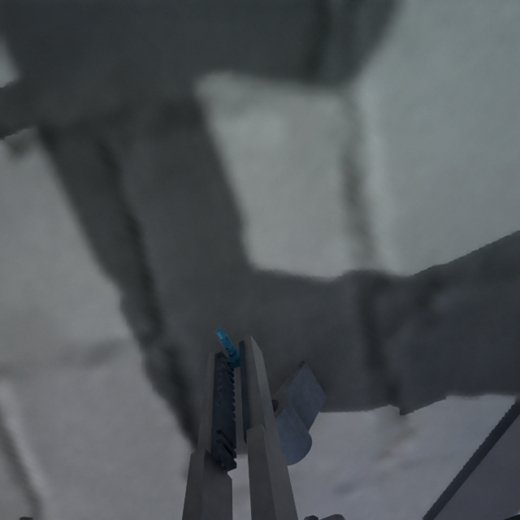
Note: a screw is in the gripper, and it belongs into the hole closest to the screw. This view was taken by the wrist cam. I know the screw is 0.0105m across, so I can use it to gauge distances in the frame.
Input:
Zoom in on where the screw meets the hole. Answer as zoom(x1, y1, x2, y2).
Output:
zoom(180, 310, 320, 450)
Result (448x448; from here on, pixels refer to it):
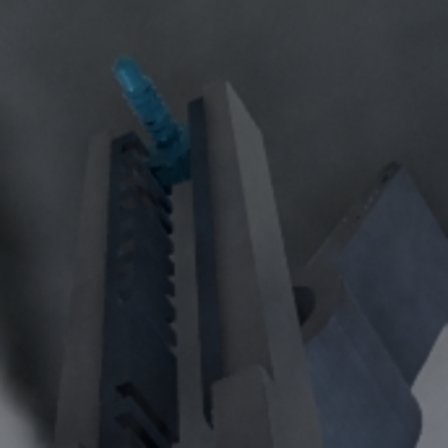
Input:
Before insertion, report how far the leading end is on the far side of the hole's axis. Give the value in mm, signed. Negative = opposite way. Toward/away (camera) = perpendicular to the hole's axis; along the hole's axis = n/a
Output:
5
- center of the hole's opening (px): [283, 313]
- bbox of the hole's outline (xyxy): [250, 285, 316, 343]
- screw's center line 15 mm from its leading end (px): [137, 88]
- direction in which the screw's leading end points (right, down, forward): [0.48, 0.85, 0.22]
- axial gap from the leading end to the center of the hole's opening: 25 mm
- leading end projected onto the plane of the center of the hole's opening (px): [270, 299]
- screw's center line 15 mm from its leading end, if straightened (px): [136, 88]
